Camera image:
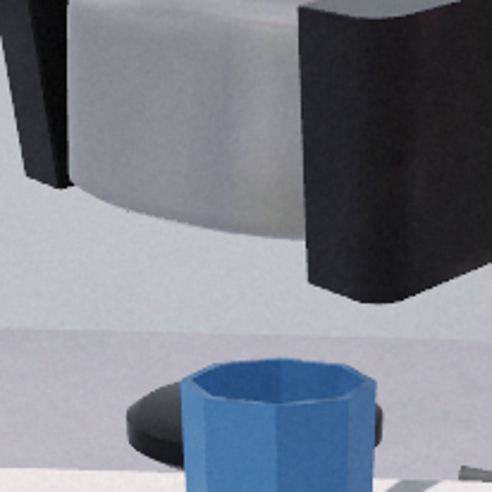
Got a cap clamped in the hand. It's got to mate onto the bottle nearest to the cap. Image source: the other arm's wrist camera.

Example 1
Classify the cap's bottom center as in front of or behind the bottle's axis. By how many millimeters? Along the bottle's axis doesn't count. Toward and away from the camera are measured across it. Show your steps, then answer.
Bottom at [267, 195], bottle at [278, 380]
Gap along the axis ≈ 16.1 mm
Pushed straight on, it lands at [269, 384]
Its miss has a component of 4.3 px toward the viewer
Scale that way ≈ 2.71 px/mm
Offset = 4.3 / 2.71 = 1.6 mm
Answer: In front, 1.6 mm

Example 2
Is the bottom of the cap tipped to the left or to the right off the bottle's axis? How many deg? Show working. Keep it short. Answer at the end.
Bottom at [267, 195]
10 mm back along its center line: [276, 63]
If it were straight, that would be at [265, 62]
The difference has a component of 11.0 px to the right
At about 12.23 px/mm, that's 11.0 / 12.23 = 0.9 mm
Its top leans asin(0.9 / 10) = 5° that way, so its bottom points to the left
Answer: Left, 5°

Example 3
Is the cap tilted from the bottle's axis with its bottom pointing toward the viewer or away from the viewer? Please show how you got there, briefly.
If it were straight, the cap would be seen about 83° from end-on
It's seen about 79° from end-on
Its top leans 83 - 79 = 4° toward the viewer, so its bottom points away from the viewer
Answer: Away
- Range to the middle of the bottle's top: 12.3 cm
